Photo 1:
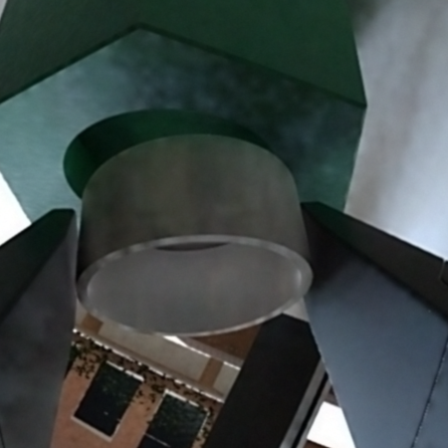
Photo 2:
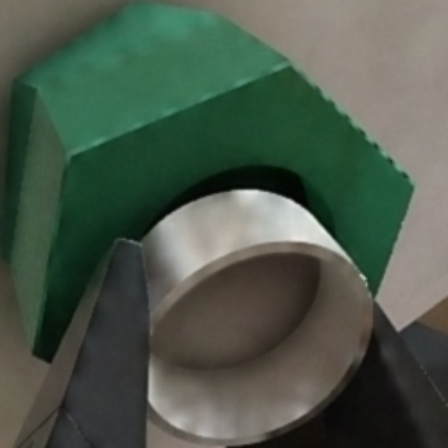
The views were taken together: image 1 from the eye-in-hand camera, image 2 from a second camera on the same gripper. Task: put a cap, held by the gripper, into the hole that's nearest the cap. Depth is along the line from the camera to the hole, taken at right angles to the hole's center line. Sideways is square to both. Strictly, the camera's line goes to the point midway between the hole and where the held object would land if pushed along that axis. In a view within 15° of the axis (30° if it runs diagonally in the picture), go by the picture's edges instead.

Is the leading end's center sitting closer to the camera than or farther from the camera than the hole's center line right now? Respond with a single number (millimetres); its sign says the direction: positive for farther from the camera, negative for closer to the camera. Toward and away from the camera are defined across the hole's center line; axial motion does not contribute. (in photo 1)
-1.1

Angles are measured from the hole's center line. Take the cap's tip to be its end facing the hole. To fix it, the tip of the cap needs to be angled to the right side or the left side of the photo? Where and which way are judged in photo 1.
It needs to be angled to the right side.

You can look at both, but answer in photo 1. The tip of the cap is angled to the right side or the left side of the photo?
It is angled to the left side.

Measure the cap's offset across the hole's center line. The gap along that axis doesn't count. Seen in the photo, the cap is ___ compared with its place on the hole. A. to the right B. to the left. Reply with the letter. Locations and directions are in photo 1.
A

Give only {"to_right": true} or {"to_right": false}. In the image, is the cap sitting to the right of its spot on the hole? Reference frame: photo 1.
{"to_right": true}

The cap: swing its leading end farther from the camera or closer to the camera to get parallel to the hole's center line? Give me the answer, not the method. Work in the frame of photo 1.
Closer

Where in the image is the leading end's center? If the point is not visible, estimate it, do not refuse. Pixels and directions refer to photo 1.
(189, 195)

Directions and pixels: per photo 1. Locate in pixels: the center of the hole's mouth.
(171, 179)

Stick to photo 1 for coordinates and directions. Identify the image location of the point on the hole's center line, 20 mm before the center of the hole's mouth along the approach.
(164, 279)

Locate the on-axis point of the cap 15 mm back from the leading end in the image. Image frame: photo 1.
(193, 270)

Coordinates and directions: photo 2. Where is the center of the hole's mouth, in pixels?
(234, 270)

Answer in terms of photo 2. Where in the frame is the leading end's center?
(223, 284)

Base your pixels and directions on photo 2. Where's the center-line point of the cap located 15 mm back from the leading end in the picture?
(247, 336)

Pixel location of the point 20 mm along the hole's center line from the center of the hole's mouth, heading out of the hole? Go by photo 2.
(279, 334)

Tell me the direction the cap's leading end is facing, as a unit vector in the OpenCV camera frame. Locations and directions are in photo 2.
[-0.16, -0.43, 0.89]

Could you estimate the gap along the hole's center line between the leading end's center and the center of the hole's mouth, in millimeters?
3.9 mm

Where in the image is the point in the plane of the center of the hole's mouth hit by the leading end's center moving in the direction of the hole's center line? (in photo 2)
(215, 273)

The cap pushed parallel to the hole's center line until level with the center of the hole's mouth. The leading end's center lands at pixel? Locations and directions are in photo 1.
(190, 177)

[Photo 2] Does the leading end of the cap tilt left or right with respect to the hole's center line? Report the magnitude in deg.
Right, 5 deg

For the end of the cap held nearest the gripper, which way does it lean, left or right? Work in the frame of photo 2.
left
